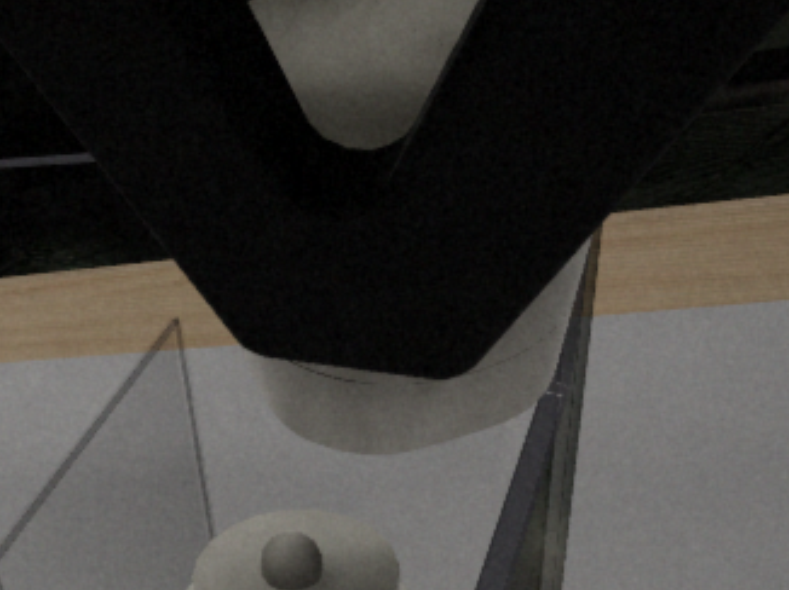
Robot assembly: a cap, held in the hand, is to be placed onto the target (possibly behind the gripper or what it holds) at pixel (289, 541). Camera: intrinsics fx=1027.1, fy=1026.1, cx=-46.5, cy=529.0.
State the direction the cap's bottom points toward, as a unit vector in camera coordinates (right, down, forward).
[0.26, 0.59, 0.77]
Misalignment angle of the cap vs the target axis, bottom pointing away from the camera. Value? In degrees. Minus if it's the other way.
+14
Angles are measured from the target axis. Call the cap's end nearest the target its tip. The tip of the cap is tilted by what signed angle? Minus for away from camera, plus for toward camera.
-14°
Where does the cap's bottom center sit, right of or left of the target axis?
Right
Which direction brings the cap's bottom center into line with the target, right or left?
Left
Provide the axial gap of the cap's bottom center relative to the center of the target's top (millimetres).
19.1 mm
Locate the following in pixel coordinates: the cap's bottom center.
(390, 343)
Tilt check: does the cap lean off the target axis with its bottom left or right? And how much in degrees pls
Left, 4°
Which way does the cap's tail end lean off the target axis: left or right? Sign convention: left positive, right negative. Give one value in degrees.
-4
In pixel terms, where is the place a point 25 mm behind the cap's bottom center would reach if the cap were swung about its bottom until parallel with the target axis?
(382, 23)
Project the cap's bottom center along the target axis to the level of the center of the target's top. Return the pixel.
(394, 521)
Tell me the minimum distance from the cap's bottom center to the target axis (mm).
9.6 mm
